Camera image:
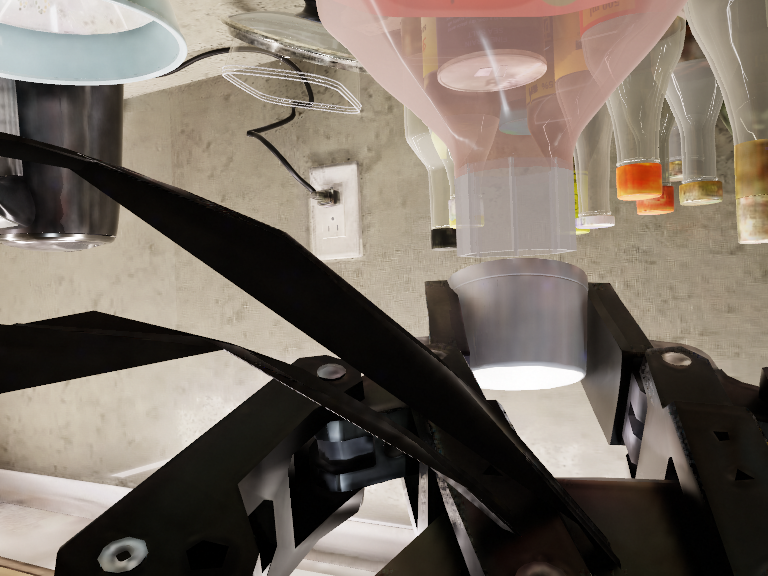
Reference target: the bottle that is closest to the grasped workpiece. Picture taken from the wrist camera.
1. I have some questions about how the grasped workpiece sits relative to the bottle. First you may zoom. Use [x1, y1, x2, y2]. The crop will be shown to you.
[430, 180, 640, 390]
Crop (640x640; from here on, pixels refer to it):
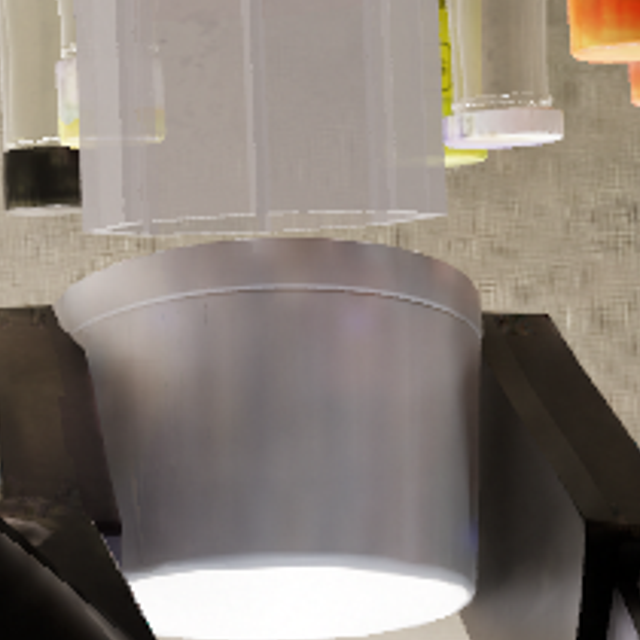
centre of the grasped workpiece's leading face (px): [261, 310]
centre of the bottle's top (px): [260, 223]
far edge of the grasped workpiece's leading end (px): [264, 373]
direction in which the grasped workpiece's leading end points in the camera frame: [0.02, -0.95, 0.32]
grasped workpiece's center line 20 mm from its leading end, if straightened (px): [271, 567]
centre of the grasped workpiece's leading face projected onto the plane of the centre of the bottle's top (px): [258, 225]
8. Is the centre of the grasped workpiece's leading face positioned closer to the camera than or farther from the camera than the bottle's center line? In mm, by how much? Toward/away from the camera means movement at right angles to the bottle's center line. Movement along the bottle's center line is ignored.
Hard to tell from this view: somewhere between 11.0 mm closer and 7.0 mm farther. I'd look again from closer, or from another side.
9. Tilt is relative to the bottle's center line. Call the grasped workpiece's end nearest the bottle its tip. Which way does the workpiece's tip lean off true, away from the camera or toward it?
Away
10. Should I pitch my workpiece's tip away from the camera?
No.
